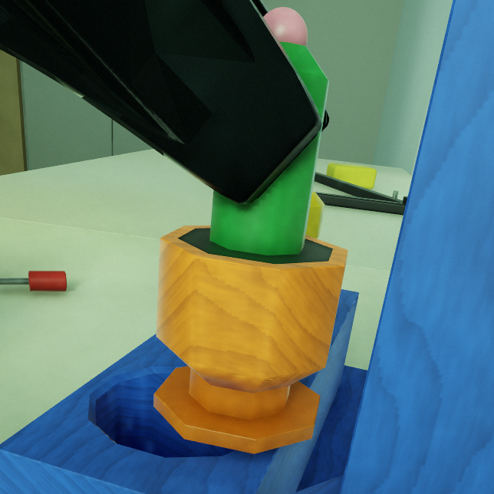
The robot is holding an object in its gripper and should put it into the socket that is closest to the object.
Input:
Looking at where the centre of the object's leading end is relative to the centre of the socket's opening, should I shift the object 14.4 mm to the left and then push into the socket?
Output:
Yes. It's already straight, so go ahead.
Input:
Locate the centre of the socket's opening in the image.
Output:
(182, 405)
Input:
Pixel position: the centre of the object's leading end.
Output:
(238, 407)
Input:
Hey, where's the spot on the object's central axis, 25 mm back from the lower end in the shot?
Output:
(248, 315)
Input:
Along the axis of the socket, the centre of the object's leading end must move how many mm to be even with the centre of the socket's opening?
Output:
1.2 mm
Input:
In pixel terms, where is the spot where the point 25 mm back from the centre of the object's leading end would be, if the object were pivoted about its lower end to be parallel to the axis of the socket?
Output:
(248, 316)
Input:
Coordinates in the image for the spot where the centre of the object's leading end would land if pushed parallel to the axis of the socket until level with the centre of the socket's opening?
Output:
(237, 412)
